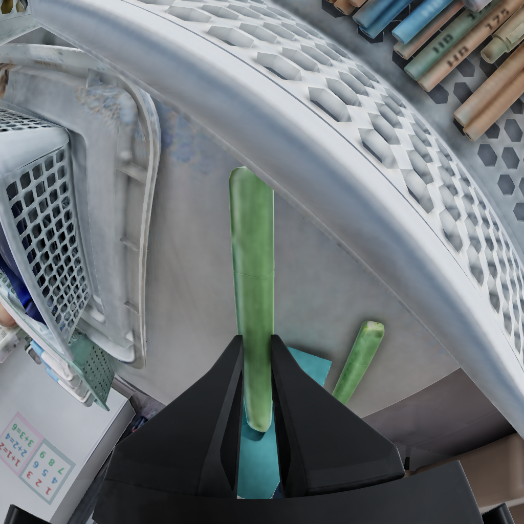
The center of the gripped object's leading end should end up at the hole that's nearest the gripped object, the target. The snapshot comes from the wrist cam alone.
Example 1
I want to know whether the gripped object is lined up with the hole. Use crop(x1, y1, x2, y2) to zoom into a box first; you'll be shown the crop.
crop(230, 370, 330, 470)
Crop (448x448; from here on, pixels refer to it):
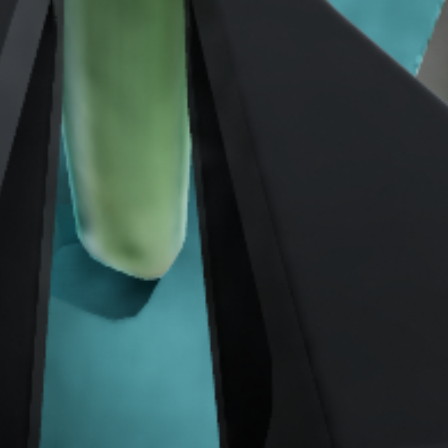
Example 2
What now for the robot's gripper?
Swing the gripped object's rear end 12° to the near side, pivoting on its leading end. Move the gripped object 6 mm left. Then push it straight in.
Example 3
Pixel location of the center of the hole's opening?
x=93, y=261
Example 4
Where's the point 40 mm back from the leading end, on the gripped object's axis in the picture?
x=124, y=77
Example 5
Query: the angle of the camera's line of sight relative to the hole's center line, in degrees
18°
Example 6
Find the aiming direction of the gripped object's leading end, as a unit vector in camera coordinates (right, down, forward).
[0.01, 0.91, 0.41]
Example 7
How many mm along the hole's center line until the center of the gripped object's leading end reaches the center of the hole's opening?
3 mm
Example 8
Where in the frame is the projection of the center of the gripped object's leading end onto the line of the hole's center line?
x=92, y=253
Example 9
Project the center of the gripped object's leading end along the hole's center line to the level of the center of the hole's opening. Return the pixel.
x=132, y=258
